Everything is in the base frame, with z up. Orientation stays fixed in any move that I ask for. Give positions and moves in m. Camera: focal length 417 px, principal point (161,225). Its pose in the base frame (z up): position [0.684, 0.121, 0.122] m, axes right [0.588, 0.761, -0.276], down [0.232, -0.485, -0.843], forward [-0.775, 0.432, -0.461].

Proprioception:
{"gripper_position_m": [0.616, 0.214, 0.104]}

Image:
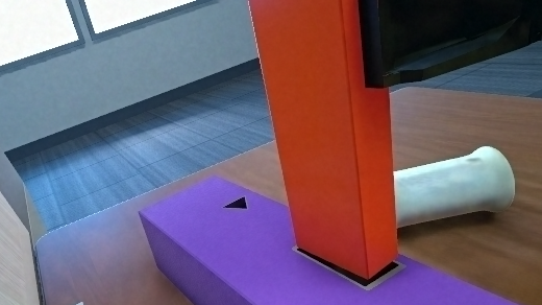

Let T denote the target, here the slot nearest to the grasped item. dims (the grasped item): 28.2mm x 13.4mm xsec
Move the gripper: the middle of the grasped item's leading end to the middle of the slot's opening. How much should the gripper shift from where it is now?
[0.000, 0.000, -0.002]
